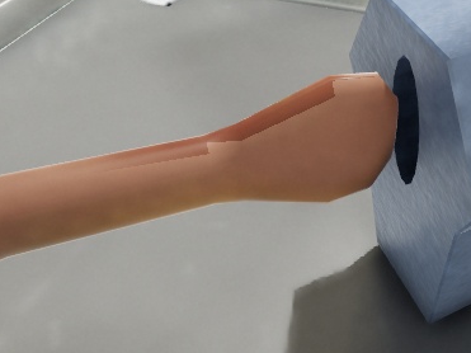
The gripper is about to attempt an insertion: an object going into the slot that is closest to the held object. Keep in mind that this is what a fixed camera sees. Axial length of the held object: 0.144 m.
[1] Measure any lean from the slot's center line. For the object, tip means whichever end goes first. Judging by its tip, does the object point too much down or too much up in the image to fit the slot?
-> down
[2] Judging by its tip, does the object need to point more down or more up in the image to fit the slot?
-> up
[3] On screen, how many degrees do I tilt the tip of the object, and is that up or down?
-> 5°, up
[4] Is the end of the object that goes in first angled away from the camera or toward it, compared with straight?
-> away
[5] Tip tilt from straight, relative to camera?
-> 3° away from the camera.
